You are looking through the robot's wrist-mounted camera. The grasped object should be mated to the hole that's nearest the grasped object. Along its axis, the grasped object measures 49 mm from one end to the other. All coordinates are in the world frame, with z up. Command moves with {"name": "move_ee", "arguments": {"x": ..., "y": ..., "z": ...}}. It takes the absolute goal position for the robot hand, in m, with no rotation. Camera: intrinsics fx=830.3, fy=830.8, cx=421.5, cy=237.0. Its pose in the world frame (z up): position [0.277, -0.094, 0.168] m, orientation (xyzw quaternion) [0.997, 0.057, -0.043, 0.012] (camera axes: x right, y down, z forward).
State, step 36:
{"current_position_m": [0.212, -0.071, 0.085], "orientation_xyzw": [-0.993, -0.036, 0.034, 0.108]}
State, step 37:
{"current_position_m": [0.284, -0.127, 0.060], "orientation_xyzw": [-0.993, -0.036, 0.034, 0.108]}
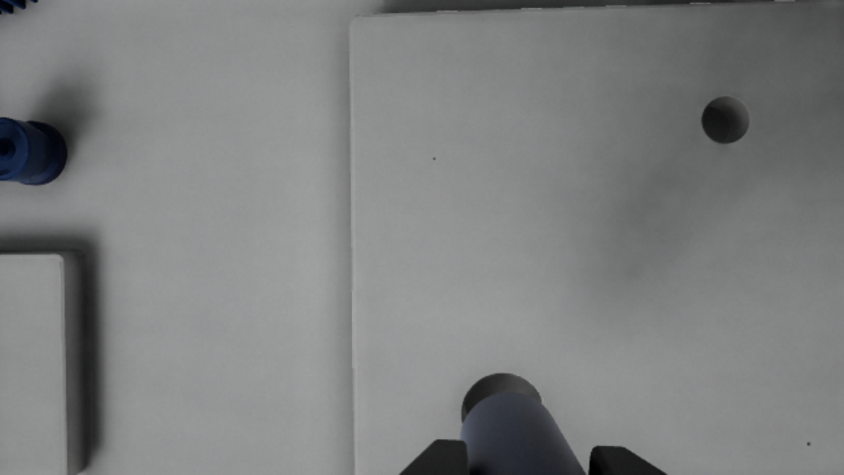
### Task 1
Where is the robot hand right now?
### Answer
[0.284, -0.127, 0.060]

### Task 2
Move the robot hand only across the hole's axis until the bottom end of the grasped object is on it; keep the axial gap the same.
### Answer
{"name": "move_ee", "arguments": {"x": 0.284, "y": -0.131, "z": 0.060}}
